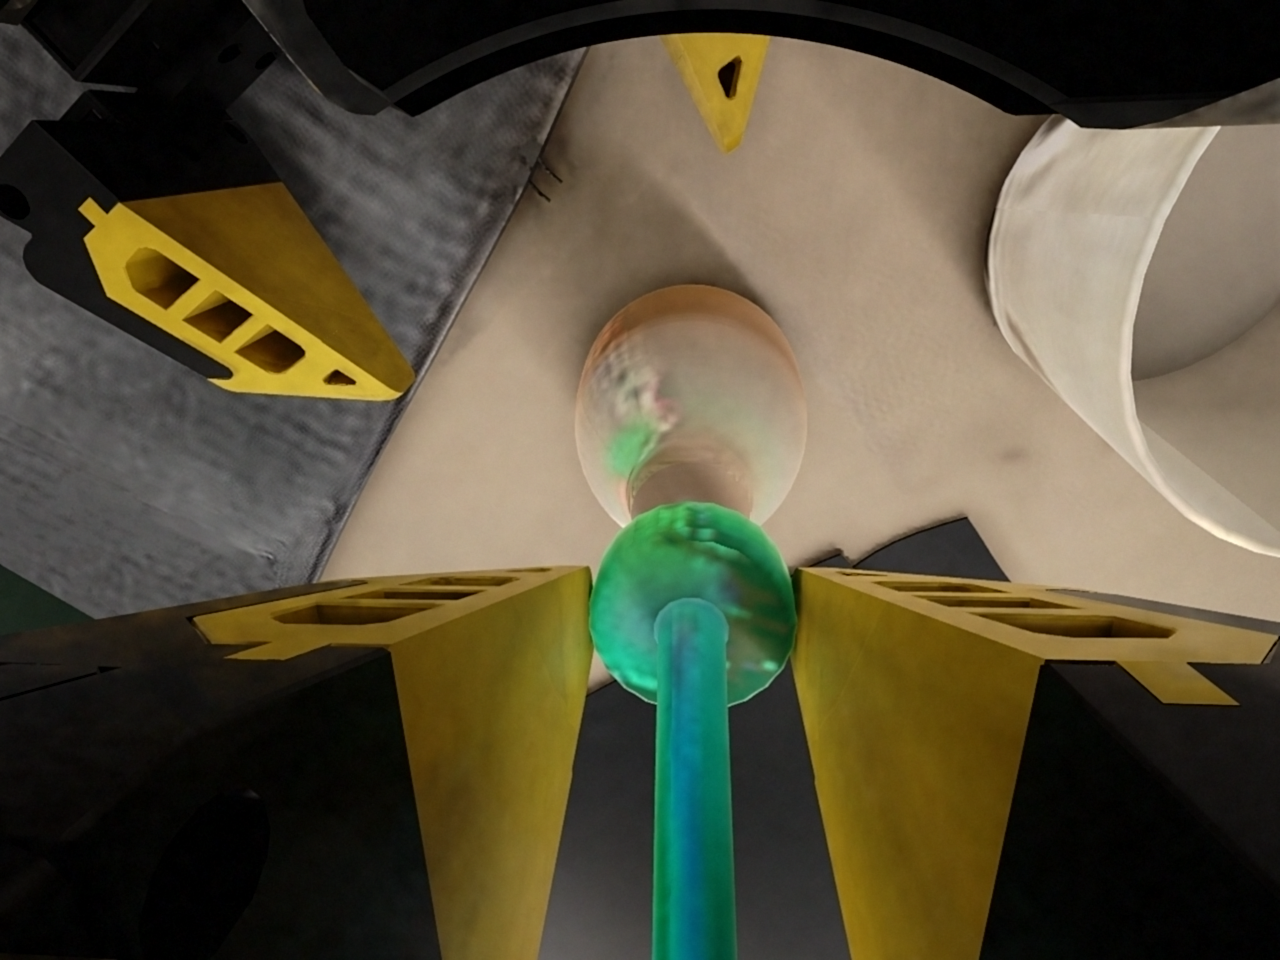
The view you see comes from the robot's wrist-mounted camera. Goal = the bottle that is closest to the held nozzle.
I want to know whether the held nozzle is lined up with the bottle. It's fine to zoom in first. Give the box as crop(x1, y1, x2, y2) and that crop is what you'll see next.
crop(330, 230, 1060, 960)
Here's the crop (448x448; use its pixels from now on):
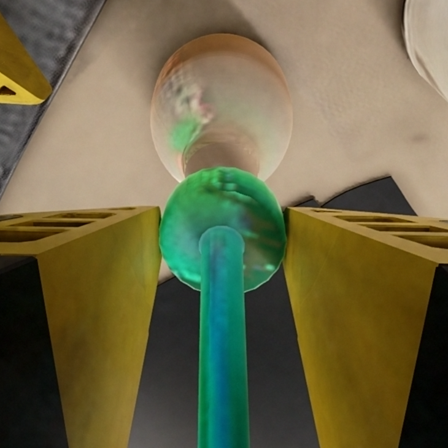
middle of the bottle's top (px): [220, 176]
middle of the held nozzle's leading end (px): [222, 220]
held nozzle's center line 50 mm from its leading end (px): [219, 380]
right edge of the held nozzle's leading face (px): [281, 221]
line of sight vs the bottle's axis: 29°
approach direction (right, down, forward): [0.07, -0.43, 0.90]
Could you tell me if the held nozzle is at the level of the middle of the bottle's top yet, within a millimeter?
no
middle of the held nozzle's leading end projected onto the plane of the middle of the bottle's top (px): [221, 175]
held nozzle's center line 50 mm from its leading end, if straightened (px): [224, 412]
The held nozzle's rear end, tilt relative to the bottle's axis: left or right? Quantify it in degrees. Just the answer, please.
left, 1°
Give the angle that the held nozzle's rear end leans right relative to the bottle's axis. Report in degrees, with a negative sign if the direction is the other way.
-1
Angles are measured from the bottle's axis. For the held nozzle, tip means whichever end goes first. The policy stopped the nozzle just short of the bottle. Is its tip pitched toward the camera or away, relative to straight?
Its tip is pitched away from the camera.
